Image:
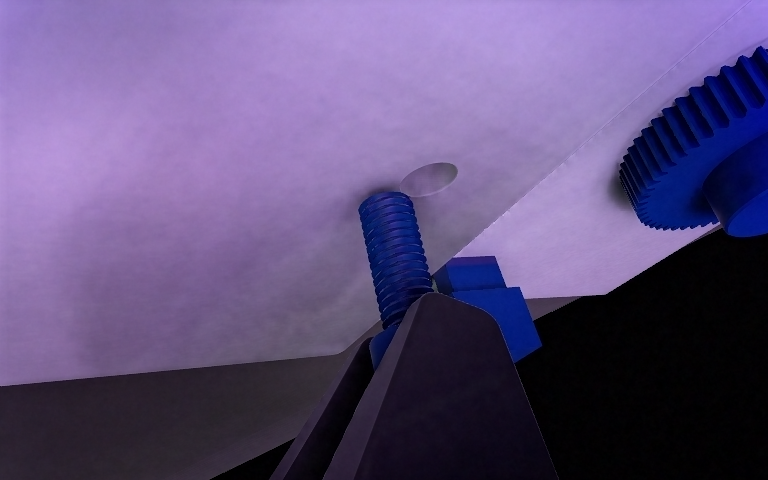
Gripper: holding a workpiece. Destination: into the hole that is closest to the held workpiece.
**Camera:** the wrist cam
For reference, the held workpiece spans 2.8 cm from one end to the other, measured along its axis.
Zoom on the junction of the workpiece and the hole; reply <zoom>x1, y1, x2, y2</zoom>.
<zoom>280, 80, 560, 360</zoom>
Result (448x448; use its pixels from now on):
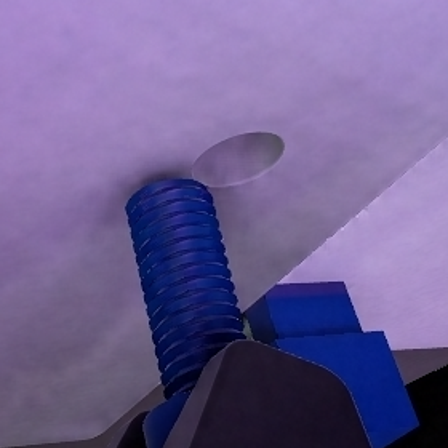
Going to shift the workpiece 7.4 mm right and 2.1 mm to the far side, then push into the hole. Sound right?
Not yet. Tilt the workpiece's rear end 3° right, pivoting on its leading end. Then make that move, and guide it straight in.
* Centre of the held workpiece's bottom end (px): (168, 200)
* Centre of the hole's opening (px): (238, 161)
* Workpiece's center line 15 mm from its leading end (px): (205, 348)
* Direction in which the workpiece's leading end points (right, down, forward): [-0.21, -0.88, 0.43]
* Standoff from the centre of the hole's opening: 2.6 mm
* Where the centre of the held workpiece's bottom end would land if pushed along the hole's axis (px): (160, 176)
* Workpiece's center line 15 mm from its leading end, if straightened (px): (215, 346)
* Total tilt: 3°
